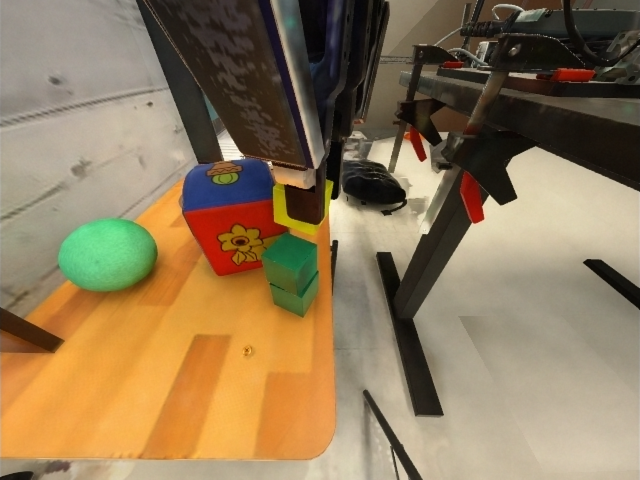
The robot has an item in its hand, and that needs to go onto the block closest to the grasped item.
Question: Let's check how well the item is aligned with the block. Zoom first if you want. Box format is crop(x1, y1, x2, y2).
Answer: crop(220, 150, 370, 300)
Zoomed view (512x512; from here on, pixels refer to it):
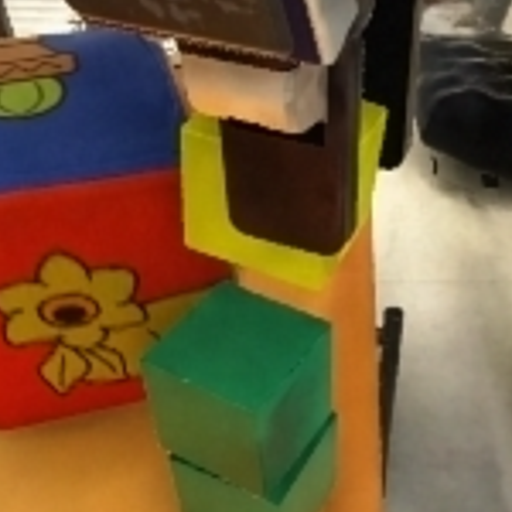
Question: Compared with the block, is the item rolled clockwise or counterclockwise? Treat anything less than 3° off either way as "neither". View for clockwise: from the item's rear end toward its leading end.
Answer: Counterclockwise
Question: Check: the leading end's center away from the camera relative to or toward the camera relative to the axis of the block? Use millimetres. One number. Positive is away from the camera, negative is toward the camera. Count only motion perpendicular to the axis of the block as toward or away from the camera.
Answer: +13
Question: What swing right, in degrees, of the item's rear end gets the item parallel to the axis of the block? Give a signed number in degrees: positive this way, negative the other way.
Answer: -6
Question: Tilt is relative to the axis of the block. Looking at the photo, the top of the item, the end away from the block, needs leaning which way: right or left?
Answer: left
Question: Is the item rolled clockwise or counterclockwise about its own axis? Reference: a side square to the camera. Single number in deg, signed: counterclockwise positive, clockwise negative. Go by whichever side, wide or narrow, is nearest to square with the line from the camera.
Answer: -22
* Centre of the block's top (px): x=237, y=338
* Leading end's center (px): x=281, y=231
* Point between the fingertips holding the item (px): x=332, y=195
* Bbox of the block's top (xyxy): [135, 277, 334, 414]
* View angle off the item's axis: 52°
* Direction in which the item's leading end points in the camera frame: [-0.13, 0.72, 0.68]
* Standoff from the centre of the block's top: 17 mm
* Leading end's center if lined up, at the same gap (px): x=230, y=274
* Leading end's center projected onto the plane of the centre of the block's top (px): x=284, y=294
